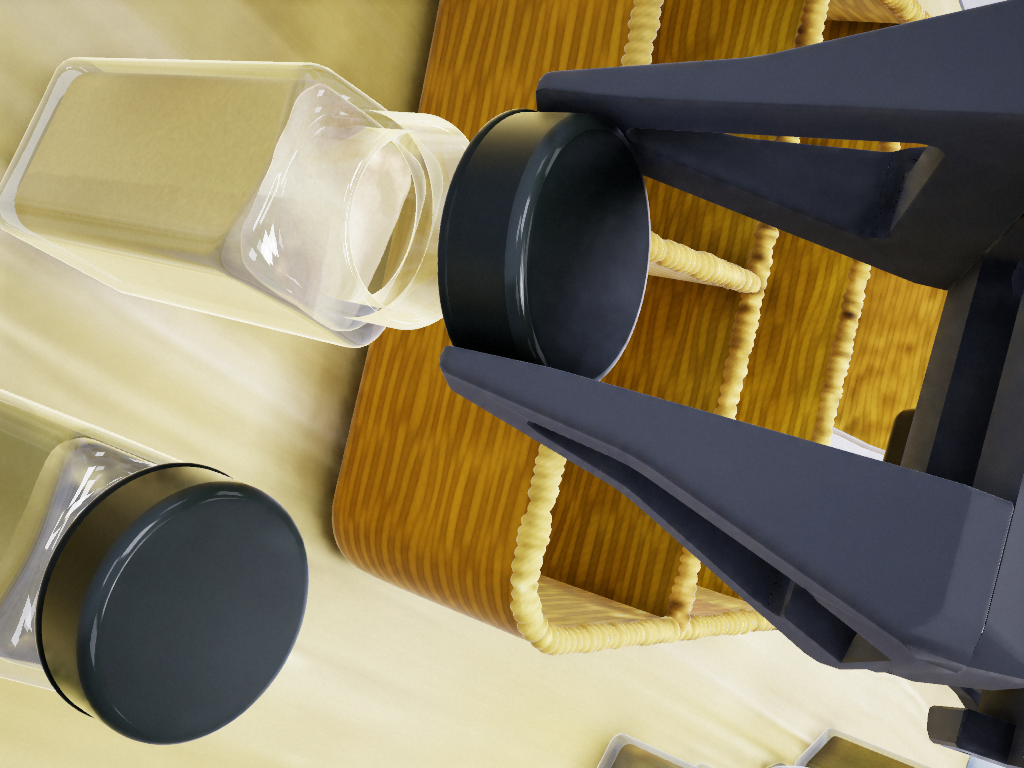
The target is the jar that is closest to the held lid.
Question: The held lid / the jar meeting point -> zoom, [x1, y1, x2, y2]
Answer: [110, 10, 700, 600]
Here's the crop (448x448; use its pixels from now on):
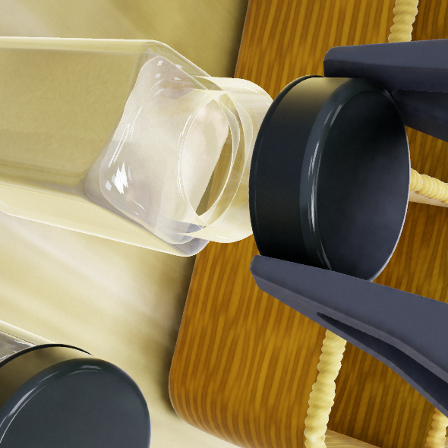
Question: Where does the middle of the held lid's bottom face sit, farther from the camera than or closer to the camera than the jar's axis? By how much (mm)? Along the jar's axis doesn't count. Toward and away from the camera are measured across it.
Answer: 5.4 mm closer
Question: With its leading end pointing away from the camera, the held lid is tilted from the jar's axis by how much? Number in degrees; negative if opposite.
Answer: -8.3
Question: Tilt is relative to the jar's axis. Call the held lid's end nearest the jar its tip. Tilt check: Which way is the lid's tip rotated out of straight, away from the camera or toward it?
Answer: The tip is rotated 8.3° toward the camera.
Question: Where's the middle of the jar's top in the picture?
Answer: (236, 163)
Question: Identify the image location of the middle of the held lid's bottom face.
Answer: (308, 182)
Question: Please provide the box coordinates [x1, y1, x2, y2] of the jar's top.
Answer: [174, 79, 291, 243]
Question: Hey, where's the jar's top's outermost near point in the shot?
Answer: (175, 153)
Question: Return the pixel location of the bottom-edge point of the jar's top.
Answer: (225, 244)
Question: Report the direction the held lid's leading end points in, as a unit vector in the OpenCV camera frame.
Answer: [-0.84, -0.13, 0.52]
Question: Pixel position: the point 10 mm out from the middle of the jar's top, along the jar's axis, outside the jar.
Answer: (268, 167)
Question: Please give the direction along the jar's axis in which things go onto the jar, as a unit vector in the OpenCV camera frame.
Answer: [-0.75, -0.19, 0.63]
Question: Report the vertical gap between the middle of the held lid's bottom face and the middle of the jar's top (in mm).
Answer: 26.8
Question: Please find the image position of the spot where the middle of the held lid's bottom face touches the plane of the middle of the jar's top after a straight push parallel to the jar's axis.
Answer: (219, 168)
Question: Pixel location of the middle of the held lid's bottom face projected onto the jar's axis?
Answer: (326, 176)
